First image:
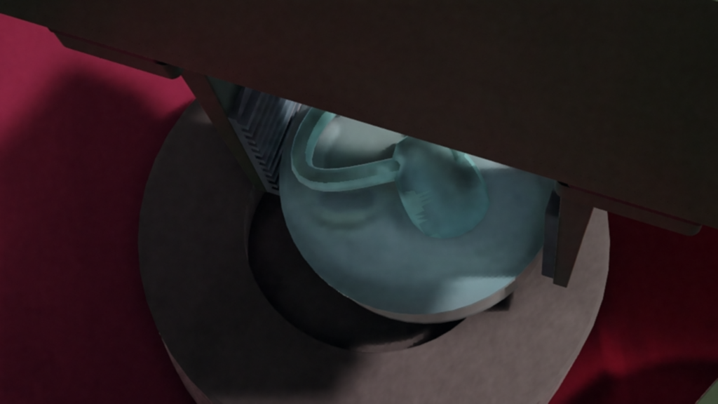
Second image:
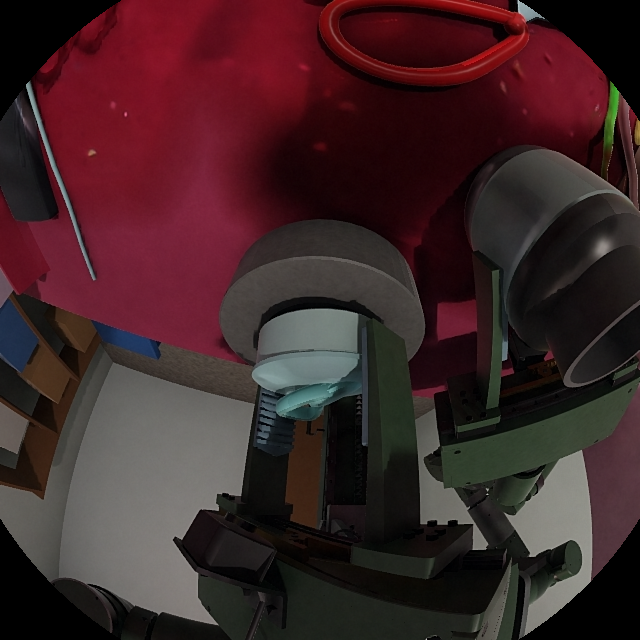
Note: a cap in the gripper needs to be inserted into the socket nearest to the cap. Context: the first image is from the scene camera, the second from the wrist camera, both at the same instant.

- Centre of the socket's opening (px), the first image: [374, 226]
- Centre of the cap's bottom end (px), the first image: [428, 198]
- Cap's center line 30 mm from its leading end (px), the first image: [415, 163]
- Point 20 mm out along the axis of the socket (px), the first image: [375, 195]
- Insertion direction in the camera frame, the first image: [-0.01, 0.39, 0.92]
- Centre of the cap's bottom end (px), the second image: [321, 339]
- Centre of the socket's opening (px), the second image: [320, 342]
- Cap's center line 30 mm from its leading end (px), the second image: [321, 397]
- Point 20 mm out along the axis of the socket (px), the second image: [318, 373]
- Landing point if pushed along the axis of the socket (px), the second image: [322, 327]
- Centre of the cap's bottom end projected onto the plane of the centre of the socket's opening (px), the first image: [426, 210]
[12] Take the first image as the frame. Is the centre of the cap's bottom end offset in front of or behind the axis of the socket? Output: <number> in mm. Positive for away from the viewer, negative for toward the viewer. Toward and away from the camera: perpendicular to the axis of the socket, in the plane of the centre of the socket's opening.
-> 5.9
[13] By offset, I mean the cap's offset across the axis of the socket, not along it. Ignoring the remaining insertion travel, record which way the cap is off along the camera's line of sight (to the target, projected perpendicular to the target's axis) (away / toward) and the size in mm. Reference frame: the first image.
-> Away, 5.9 mm
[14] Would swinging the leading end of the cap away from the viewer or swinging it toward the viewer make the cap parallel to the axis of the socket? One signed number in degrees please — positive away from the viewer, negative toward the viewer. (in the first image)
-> -9
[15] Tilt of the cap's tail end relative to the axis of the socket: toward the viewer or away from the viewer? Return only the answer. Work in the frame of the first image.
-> Toward
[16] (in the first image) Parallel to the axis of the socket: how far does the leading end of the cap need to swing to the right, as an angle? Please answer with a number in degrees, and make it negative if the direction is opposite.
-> -8
